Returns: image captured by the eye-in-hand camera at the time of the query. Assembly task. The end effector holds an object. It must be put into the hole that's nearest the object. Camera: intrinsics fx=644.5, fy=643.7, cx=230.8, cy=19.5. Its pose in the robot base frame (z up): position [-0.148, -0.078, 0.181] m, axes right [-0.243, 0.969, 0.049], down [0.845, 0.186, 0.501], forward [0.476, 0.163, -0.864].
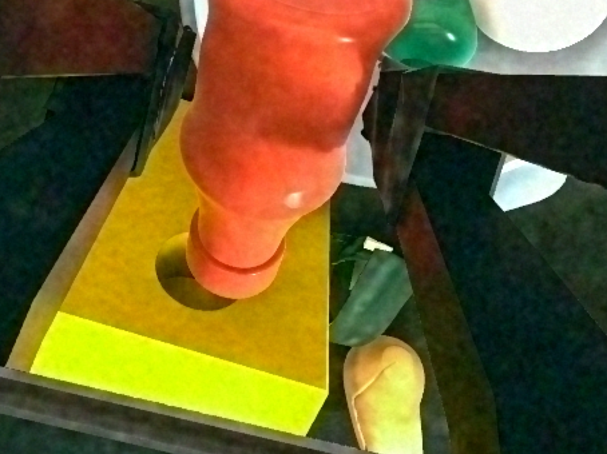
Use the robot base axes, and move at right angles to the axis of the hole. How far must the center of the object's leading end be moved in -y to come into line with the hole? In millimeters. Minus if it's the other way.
2.1
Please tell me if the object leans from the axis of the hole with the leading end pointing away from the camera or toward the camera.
away
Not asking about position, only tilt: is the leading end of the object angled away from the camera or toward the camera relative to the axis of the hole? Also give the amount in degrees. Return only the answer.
away, 8°
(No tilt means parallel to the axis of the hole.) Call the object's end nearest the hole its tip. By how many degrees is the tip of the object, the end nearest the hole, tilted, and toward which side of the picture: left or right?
3° to the right
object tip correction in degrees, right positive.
-3
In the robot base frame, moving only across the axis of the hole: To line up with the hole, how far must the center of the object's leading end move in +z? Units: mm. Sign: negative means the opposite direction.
-12.6
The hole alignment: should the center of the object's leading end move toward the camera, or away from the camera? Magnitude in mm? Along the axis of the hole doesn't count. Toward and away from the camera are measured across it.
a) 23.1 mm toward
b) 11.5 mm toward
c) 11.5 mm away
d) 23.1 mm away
c
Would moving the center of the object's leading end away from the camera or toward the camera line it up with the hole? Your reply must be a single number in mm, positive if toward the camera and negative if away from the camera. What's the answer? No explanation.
-11.5
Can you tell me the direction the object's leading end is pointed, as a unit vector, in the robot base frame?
[0.99, 0.09, -0.11]
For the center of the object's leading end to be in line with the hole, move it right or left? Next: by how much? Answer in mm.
left, 5.7 mm
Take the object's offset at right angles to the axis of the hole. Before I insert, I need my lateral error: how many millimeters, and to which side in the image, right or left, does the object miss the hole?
5.7 mm, right
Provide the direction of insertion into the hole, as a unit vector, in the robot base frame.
[1.00, 0.00, 0.00]
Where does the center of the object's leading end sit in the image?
x=231, y=257
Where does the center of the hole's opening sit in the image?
x=201, y=269
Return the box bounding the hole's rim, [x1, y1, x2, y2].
[155, 232, 246, 310]
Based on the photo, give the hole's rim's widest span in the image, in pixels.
94 px
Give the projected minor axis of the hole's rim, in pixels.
75 px
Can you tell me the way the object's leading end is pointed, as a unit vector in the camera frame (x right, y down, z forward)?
[-0.16, 0.80, 0.58]
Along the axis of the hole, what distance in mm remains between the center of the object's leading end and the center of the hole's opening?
20.1 mm
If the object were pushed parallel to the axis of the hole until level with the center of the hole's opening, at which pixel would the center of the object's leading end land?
x=210, y=315
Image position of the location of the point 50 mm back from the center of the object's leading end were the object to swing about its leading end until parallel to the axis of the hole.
x=299, y=71
